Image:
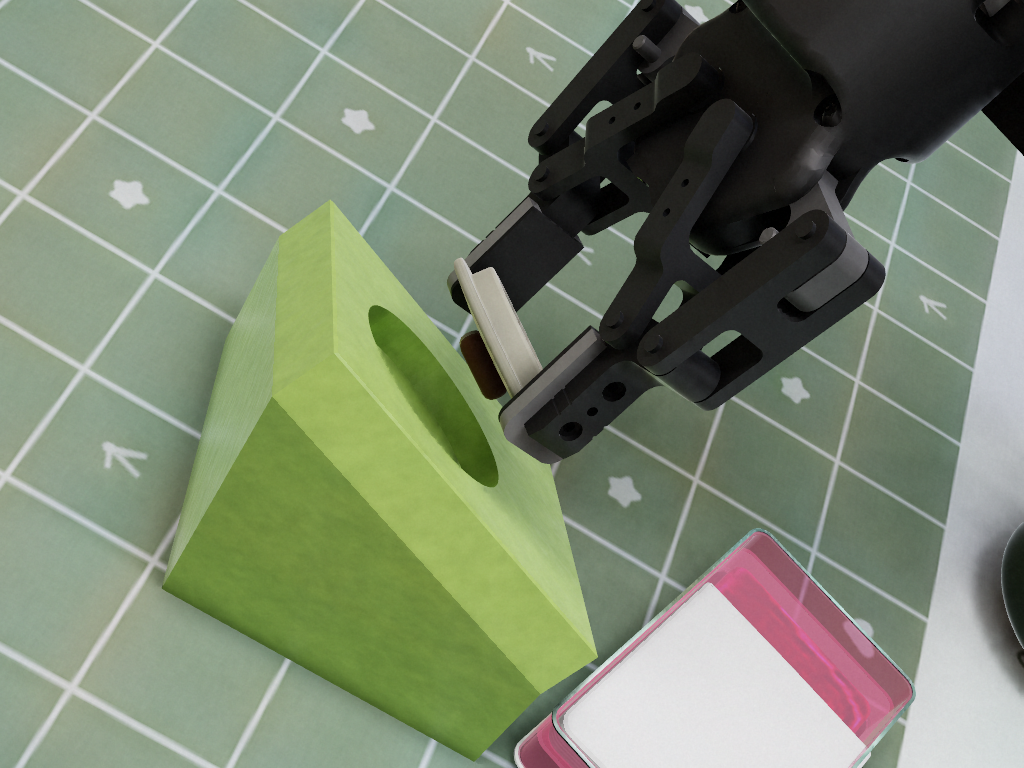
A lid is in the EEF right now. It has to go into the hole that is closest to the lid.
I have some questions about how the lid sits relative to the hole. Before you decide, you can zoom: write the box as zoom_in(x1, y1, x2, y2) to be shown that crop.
zoom_in(230, 130, 620, 520)
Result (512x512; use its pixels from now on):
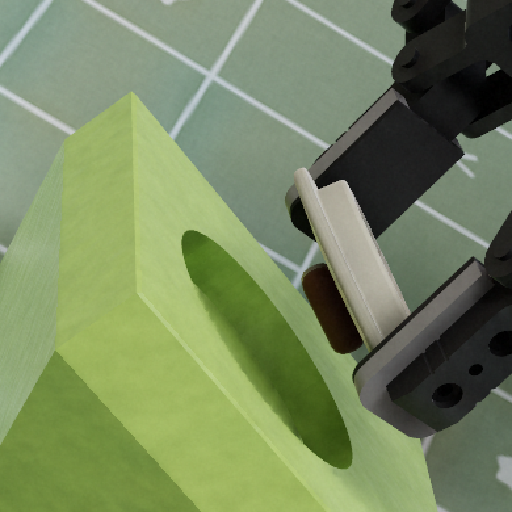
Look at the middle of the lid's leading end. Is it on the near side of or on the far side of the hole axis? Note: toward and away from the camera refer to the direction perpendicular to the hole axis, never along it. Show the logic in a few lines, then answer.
Leading end at x=316, y=316, hole at x=268, y=348
Gap along the axis ≈ 13.9 mm
Pushed straight in, it lands at x=264, y=352
Its miss has a component of 5.2 px to the near side
Scale that way ≈ 1.03 px/mm
Offset = 5.2 / 1.03 = 5.0 mm
Final answer: near side
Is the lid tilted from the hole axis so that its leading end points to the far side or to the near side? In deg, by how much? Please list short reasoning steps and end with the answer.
If it were straight, the lid would be seen about 79° from end-on
It's seen about 87° from end-on
Its rear end leans 87 - 79 = 8° to the far side, so its leading end points to the near side
Final answer: near side, 8°
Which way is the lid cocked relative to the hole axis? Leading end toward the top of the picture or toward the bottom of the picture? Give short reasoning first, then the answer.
Leading end at x=316, y=316
10 mm back along its center line: x=358, y=296
If it were straight, that would be at x=354, y=290
The difference has a component of 7.3 px toward the bottom of the picture
At about 4.65 px/mm, that's 7.3 / 4.65 = 1.6 mm
Its rear end leans asin(1.6 / 10) = 9° that way, so its leading end points toward the top of the picture
Final answer: up
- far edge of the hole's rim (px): x=293, y=331
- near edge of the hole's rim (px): x=240, y=368
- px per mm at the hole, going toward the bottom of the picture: 4.6
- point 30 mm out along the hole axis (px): x=380, y=272
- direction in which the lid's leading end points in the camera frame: [-0.90, 0.43, 0.04]
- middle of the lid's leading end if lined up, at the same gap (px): x=320, y=313
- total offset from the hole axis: 5.0 mm
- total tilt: 12°
